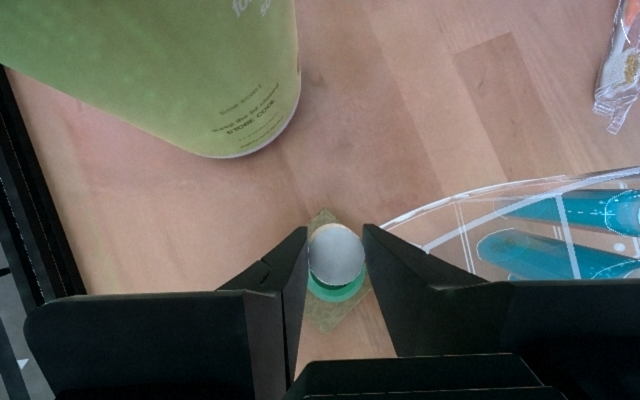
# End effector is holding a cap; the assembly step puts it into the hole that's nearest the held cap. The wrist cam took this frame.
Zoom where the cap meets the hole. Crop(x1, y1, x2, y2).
crop(270, 140, 450, 320)
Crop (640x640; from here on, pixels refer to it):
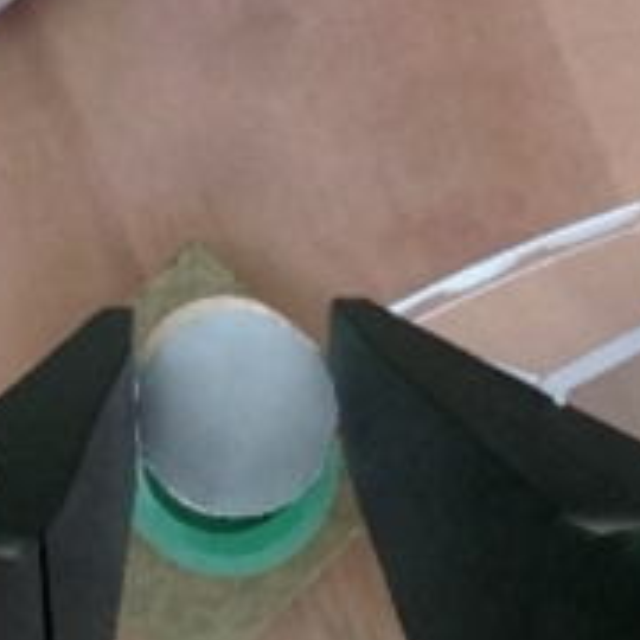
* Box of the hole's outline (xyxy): [137, 372, 319, 556]

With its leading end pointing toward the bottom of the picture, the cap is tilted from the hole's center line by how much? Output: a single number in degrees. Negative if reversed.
0
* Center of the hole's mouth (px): (228, 464)
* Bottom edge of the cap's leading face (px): (224, 480)
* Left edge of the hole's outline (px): (137, 464)
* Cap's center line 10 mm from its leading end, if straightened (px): (231, 401)
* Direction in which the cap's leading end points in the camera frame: [-0.02, 0.05, 1.00]

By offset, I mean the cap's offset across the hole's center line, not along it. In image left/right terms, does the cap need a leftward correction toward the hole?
No
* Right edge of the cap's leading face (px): (315, 387)
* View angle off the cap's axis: 9°
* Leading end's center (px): (224, 387)

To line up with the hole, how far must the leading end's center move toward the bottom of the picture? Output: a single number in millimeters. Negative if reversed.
16
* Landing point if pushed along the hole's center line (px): (211, 361)

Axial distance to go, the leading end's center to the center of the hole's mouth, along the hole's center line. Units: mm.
Hard to tell when looking along the axis: probably 21 to 37 mm. A look from the side would settle it.
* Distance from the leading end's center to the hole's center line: 16 mm
